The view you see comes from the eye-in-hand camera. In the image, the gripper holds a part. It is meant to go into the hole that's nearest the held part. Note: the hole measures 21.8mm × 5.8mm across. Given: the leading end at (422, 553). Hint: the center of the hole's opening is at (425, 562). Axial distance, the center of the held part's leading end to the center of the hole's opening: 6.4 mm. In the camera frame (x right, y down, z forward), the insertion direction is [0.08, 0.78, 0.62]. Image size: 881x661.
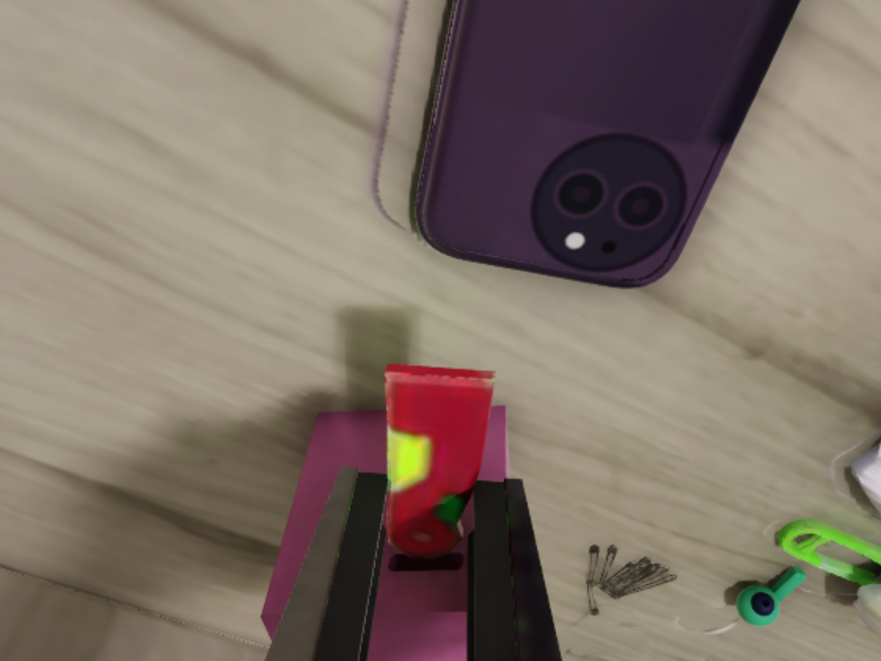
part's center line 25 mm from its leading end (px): (427, 500)
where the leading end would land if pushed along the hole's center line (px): (425, 567)
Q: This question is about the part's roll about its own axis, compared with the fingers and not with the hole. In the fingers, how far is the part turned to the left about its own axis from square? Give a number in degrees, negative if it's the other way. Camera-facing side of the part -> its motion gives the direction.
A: -2
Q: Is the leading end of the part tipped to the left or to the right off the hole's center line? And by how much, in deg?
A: 9 degrees left
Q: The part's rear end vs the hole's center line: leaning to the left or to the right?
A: right
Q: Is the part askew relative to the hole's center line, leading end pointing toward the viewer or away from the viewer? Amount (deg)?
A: 6 degrees away
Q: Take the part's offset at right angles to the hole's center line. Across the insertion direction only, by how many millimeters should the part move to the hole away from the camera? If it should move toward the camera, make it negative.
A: +1.6 mm
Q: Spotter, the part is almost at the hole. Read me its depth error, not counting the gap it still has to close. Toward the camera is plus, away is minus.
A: +1.6 mm
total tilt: 11 degrees
